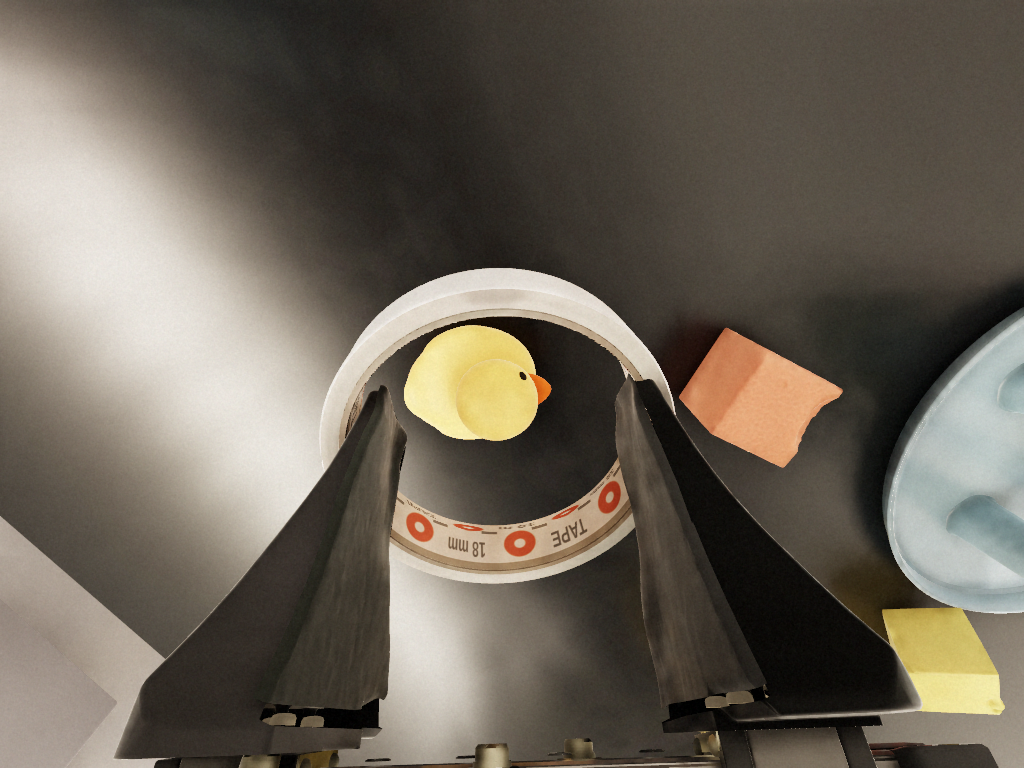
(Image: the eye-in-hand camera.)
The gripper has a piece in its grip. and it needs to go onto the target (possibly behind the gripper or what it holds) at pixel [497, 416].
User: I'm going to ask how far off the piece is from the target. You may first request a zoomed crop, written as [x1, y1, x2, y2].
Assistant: [220, 160, 660, 600]
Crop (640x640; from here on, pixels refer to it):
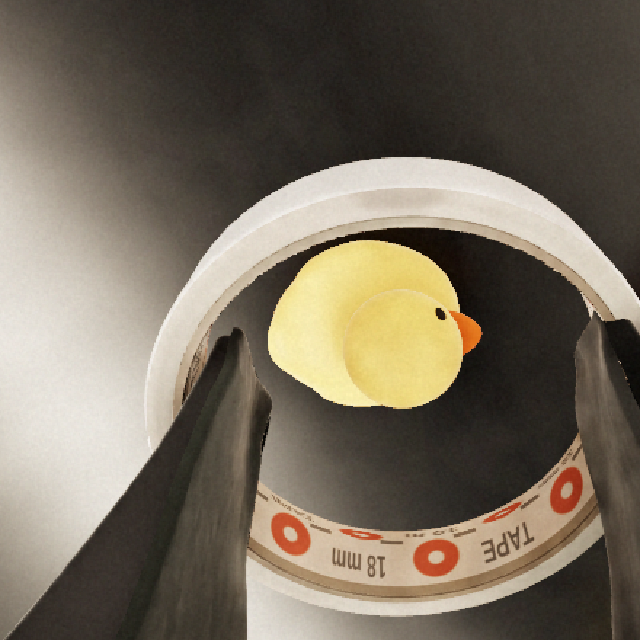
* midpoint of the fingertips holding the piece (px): [413, 357]
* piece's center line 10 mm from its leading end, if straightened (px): [408, 408]
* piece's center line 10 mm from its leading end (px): [409, 413]
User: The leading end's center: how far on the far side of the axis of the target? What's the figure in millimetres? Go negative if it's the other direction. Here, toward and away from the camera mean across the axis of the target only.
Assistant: -4.3
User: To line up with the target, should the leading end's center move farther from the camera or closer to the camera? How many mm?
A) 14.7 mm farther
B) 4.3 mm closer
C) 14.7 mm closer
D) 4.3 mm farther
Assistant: D
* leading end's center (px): [406, 384]
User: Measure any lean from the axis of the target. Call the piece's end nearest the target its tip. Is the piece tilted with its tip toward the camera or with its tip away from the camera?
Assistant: It's tilted 5.7° with its tip toward the camera.
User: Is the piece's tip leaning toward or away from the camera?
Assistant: It's leaning toward the camera.
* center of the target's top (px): [403, 372]
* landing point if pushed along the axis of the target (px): [404, 354]
